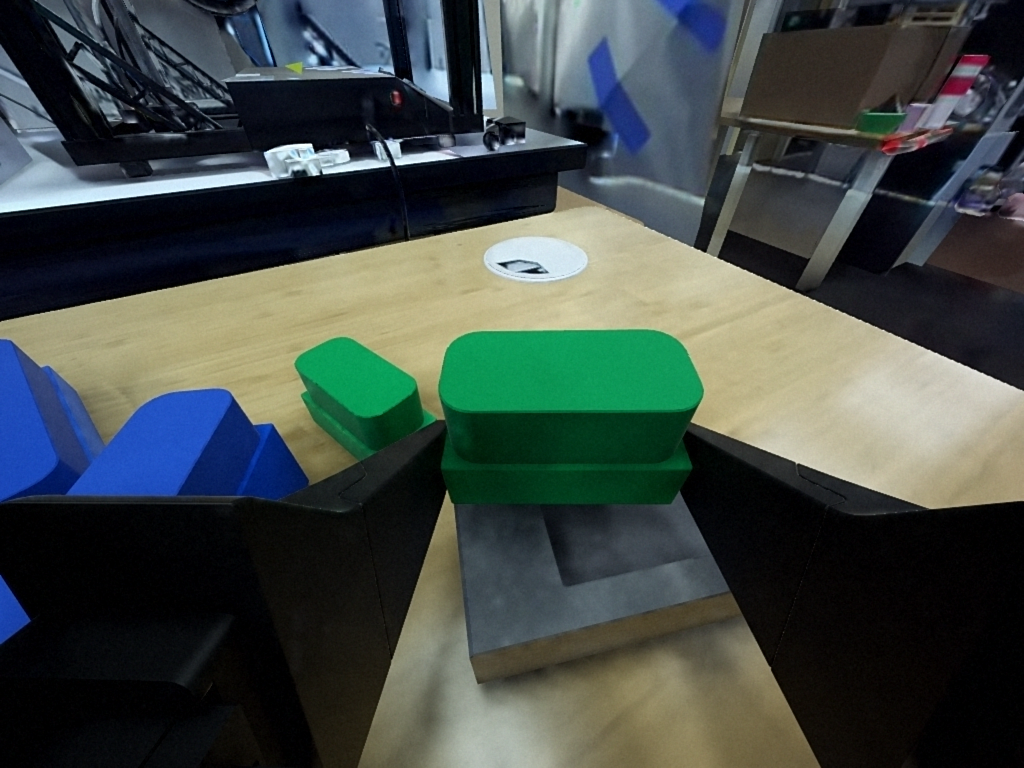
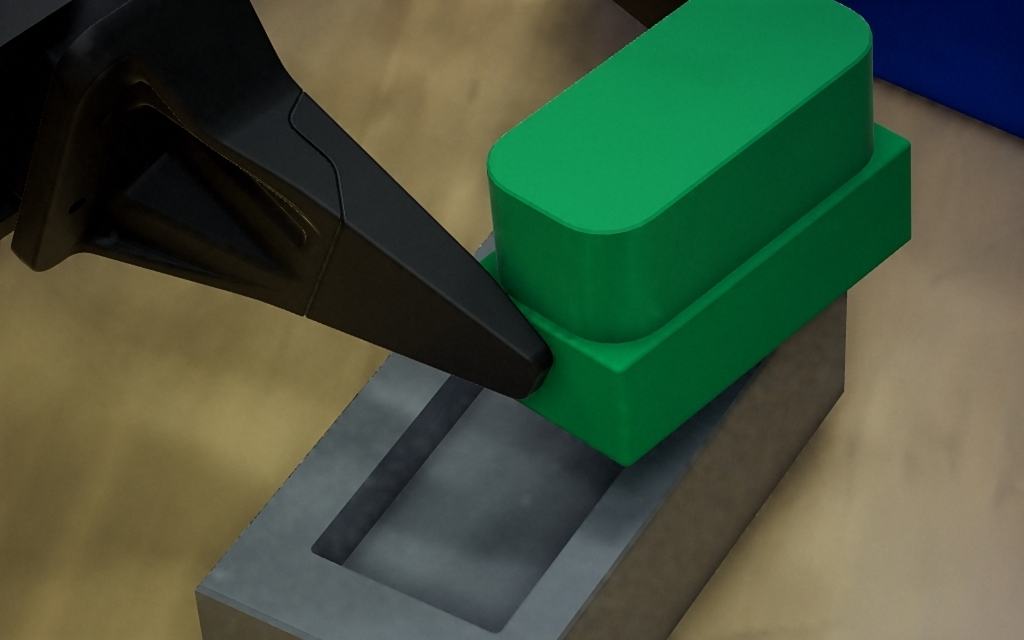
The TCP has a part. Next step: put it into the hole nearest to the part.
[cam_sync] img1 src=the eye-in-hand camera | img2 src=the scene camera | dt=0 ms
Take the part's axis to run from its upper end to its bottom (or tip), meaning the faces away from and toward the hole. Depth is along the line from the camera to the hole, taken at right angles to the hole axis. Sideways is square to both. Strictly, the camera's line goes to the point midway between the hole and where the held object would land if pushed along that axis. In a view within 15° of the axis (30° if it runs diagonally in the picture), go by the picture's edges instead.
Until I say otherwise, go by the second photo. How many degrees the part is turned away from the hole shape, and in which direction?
13° clockwise

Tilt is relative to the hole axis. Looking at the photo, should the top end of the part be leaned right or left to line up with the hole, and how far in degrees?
Right, 2°

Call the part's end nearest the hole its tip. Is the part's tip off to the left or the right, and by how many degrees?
The right, 2°

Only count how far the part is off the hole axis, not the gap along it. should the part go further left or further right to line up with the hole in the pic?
further left

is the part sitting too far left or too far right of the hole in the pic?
too far right

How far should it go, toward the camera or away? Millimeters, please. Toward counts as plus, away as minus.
+13 mm

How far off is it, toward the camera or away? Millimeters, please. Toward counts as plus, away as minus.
-13 mm

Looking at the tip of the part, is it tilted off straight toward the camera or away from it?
Toward

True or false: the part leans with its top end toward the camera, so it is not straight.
False
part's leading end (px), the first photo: (556, 457)
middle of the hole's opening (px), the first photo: (643, 512)
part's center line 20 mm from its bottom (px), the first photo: (561, 417)
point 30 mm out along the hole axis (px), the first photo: (670, 455)
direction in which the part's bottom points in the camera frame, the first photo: [0.03, 0.69, 0.72]
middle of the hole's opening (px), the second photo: (516, 445)
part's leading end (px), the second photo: (694, 303)
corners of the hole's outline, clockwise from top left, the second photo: (533, 272), (716, 345), (497, 635), (307, 551)
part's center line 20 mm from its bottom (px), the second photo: (688, 200)
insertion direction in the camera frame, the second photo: [0.04, 0.69, 0.72]
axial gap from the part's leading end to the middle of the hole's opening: 15 mm
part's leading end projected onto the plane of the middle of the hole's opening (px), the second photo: (695, 373)
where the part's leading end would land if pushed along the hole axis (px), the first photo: (553, 484)
